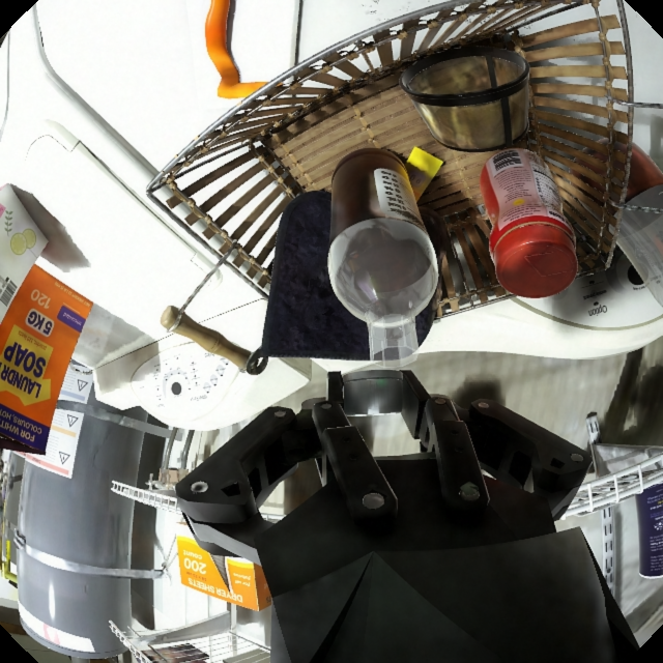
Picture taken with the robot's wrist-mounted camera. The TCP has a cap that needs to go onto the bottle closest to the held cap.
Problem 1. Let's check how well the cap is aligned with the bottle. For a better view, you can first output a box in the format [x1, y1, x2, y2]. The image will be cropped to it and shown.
[310, 290, 480, 460]
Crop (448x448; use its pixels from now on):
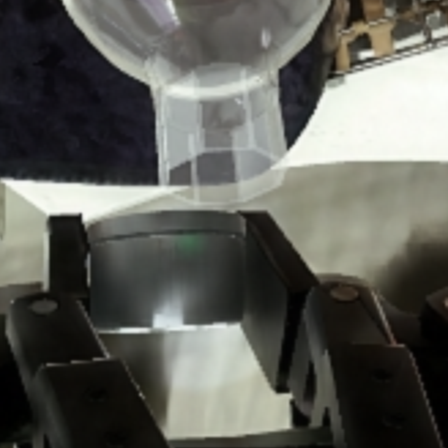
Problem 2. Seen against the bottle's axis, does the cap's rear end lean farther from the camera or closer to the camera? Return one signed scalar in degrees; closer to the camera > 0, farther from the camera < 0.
-15
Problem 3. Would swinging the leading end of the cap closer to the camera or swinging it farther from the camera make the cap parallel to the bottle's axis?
Farther
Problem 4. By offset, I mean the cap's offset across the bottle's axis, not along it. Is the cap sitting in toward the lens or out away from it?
out
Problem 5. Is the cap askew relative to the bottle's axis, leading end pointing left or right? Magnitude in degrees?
1 deg right
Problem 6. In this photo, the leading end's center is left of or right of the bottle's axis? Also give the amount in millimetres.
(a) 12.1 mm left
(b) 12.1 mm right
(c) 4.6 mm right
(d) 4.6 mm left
a
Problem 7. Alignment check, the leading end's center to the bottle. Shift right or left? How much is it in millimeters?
12.1 mm right
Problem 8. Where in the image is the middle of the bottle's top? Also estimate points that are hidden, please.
(223,178)
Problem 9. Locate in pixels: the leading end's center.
(165,223)
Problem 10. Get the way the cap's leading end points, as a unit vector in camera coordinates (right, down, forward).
[-0.03, -0.95, 0.30]
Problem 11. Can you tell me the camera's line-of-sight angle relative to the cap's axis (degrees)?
81
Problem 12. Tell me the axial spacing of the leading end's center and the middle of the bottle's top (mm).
7.4
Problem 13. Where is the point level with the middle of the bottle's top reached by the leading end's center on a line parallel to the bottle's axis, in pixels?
(163,190)
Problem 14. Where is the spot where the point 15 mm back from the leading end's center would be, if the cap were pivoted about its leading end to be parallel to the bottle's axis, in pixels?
(169,296)
